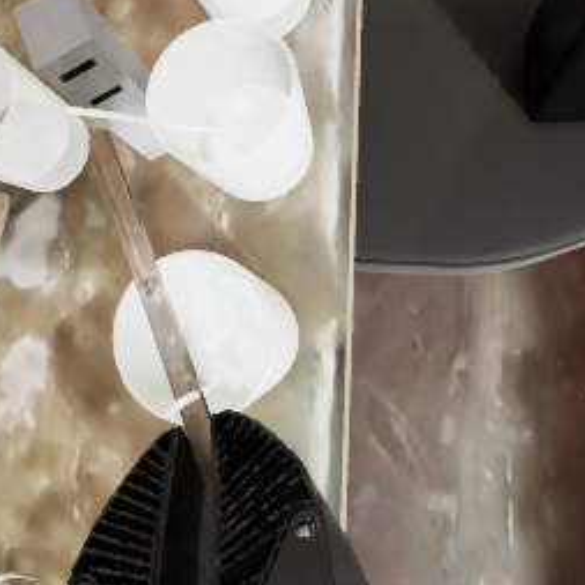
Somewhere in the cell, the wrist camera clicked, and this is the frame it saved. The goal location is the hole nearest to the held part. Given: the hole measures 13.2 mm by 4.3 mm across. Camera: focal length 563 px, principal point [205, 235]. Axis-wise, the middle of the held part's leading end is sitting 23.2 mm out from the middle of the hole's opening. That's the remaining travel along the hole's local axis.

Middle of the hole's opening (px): [78, 70]
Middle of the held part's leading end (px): [95, 129]
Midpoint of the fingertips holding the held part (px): [214, 450]
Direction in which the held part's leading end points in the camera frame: [-0.35, -0.89, 0.29]
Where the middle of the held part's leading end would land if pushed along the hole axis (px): [74, 75]

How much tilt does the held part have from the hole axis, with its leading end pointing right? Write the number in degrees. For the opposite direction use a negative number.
+1

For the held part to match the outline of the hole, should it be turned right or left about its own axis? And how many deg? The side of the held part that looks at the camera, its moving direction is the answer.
Unclear from this view: probably between 16° right and 45° right. I'd look again from closer, or from another side.

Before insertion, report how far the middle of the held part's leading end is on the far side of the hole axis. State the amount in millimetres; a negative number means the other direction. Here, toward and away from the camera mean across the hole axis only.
+2

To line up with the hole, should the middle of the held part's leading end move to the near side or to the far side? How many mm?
2 mm to the near side

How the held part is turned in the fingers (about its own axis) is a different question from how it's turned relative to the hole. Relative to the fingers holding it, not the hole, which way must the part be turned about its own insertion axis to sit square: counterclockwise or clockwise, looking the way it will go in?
Clockwise

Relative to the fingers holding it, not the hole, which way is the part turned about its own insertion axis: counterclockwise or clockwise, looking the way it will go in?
Counterclockwise
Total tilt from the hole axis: 1°
